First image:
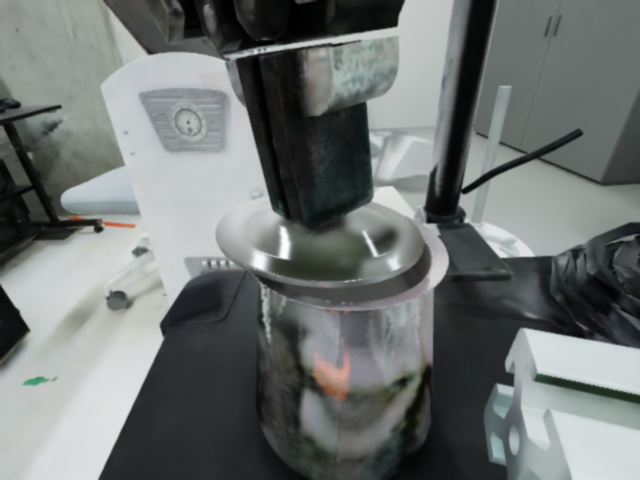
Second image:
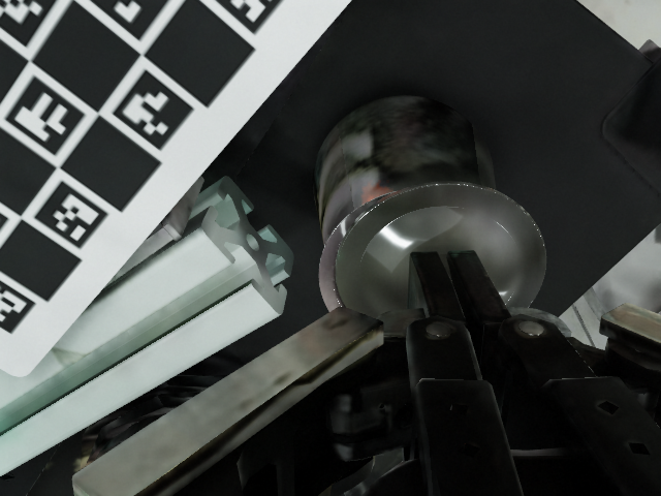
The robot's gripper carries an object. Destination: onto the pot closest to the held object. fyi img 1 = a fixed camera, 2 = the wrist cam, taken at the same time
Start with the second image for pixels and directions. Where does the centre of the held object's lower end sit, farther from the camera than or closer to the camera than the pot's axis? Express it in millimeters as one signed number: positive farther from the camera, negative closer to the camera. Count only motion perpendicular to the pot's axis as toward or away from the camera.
-3.8
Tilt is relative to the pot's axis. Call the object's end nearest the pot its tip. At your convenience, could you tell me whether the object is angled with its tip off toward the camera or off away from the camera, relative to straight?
Toward
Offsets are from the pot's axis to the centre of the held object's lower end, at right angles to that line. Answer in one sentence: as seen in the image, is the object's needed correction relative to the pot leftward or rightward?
Its needed correction is leftward.
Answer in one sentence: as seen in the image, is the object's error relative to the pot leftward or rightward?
Its error is rightward.
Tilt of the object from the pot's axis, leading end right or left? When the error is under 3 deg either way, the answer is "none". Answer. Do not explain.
none
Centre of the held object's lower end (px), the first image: [319, 230]
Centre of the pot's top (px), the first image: [345, 242]
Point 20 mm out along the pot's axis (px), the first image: [346, 173]
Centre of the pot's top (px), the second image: [418, 278]
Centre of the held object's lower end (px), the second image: [439, 270]
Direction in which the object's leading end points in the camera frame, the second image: [0.03, -0.58, 0.82]
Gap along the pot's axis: 3.6 mm
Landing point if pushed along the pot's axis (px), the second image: [437, 263]
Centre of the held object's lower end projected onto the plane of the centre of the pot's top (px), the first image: [320, 241]
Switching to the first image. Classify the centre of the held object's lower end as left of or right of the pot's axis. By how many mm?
Left, 7.0 mm
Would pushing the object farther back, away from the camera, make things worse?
Yes
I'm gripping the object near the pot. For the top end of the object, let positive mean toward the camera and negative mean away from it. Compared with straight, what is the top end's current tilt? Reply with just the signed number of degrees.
-3
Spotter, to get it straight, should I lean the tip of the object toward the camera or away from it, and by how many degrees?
Away from the camera, 3°
